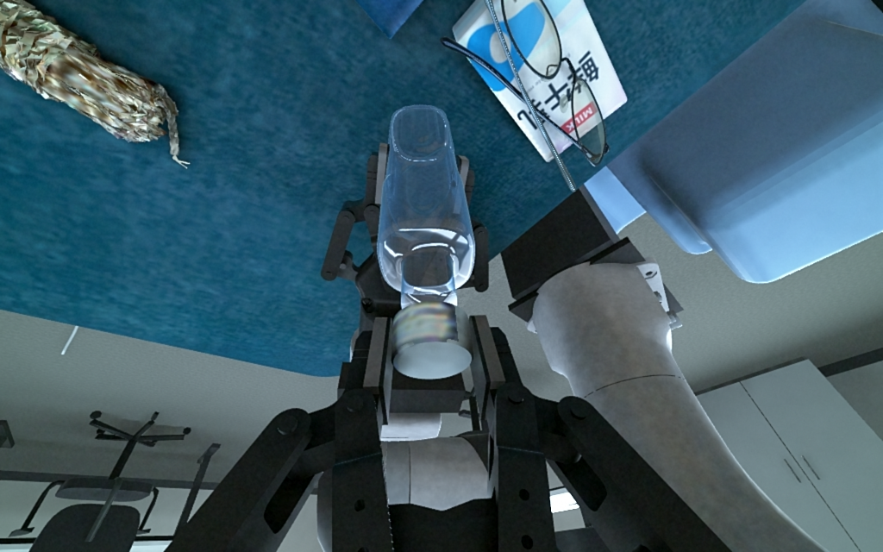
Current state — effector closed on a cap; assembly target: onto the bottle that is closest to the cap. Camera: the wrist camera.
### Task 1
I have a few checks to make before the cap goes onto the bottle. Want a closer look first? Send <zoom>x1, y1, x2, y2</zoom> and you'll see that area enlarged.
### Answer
<zoom>350, 260, 480, 390</zoom>
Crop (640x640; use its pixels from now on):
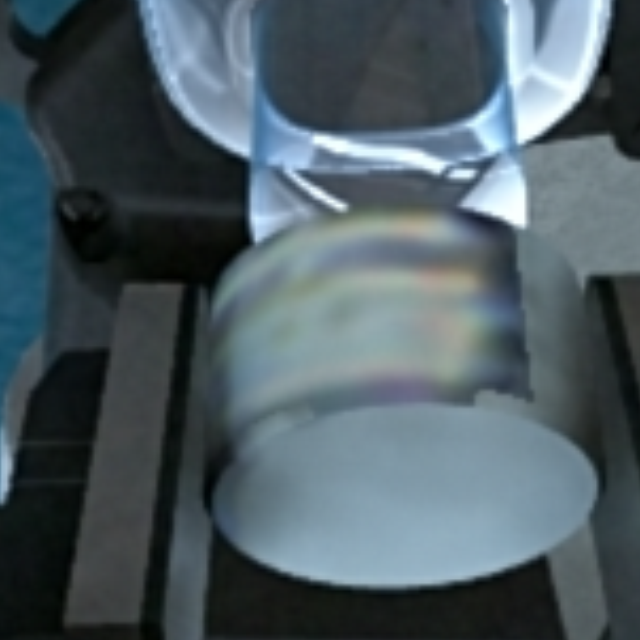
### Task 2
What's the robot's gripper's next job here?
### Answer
Shift the cap 2.9 mm toward the camera. Then slide it straight on.
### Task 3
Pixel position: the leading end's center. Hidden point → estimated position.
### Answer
x=398, y=317
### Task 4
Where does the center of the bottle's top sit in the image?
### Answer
x=389, y=223
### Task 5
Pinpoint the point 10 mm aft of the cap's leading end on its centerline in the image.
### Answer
x=403, y=416
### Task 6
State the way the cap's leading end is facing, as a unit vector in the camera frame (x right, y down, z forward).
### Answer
[-0.07, -0.75, 0.65]
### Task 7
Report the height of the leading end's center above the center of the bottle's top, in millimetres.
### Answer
8.3 mm
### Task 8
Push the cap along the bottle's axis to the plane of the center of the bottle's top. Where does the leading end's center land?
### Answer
x=394, y=242
